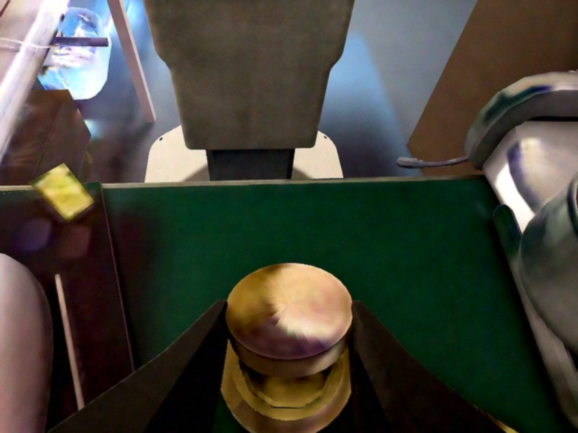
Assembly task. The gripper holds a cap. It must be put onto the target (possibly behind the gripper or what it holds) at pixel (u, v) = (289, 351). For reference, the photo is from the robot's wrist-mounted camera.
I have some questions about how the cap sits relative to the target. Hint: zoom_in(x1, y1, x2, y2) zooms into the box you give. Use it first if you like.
zoom_in(150, 163, 420, 433)
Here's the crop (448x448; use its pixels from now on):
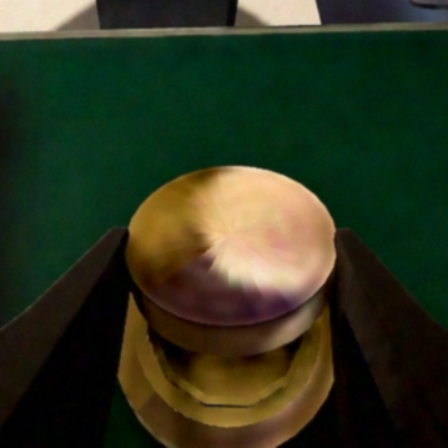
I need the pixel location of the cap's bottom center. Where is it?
(231, 264)
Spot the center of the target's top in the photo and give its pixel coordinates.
(231, 313)
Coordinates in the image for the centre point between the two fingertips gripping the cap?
(229, 252)
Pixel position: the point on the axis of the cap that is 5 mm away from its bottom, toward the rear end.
(231, 246)
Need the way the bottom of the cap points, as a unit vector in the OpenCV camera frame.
[0.02, 0.85, 0.53]
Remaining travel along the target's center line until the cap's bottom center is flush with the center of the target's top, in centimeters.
Can't tell exactly from nearly end-on: about 0.50 to 1.90 cm. A side view would settle it.
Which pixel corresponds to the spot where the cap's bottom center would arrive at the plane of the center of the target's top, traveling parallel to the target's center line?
(227, 279)
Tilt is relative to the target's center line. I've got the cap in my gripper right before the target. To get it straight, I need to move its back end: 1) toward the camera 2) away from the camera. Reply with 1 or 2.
1
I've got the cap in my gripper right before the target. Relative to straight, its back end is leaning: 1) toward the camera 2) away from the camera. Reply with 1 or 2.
2
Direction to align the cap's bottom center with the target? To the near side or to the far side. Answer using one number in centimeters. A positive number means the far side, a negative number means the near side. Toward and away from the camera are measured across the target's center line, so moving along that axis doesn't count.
-0.63
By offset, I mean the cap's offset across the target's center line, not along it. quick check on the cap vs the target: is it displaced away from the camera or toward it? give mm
away from the camera, 6.3 mm
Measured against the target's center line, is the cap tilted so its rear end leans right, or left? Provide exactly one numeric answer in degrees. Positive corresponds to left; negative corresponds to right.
12
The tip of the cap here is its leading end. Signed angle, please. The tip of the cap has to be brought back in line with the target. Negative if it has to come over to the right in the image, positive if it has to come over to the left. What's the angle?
12°
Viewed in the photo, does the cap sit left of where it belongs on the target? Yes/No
Yes
